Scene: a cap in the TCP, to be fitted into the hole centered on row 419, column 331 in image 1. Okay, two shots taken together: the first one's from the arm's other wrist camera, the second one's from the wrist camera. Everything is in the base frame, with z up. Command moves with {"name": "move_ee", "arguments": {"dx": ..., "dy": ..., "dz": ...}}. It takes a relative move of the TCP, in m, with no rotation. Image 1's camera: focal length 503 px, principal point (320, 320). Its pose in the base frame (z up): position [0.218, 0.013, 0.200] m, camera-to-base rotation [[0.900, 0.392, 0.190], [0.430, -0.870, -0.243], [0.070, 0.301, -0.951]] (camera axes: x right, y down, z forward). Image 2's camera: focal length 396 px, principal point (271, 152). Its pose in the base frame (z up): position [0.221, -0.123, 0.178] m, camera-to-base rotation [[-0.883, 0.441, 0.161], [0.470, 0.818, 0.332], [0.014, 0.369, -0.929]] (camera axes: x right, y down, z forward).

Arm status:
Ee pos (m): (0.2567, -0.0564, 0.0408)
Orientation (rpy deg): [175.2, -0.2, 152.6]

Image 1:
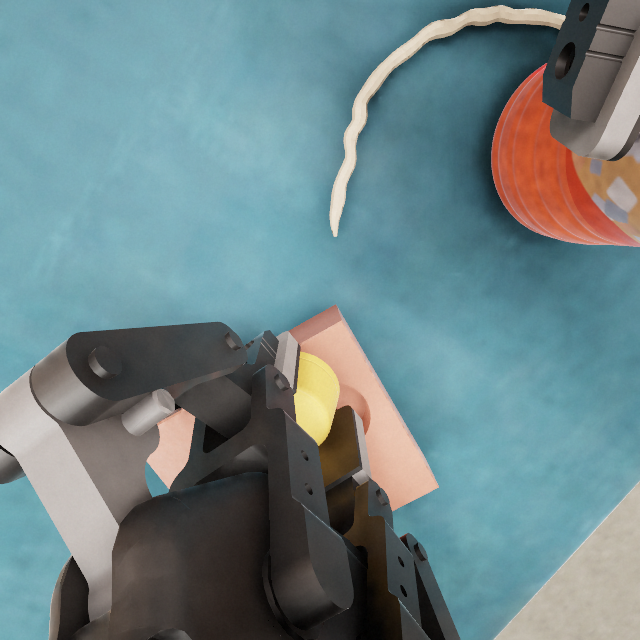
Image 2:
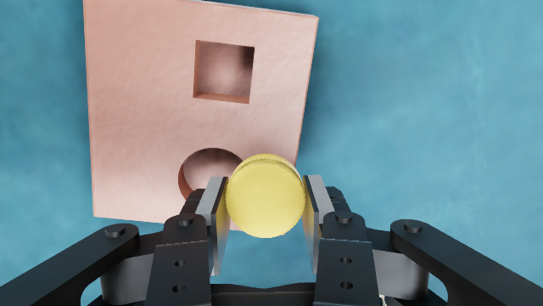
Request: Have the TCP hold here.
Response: {"name": "move_ee", "arguments": {"dx": 0.0000, "dy": 0.0000, "dz": 0.0000}}
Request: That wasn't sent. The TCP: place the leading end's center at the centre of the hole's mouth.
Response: {"name": "move_ee", "arguments": {"dx": 0.0193, "dy": -0.0107, "dz": -0.0071}}
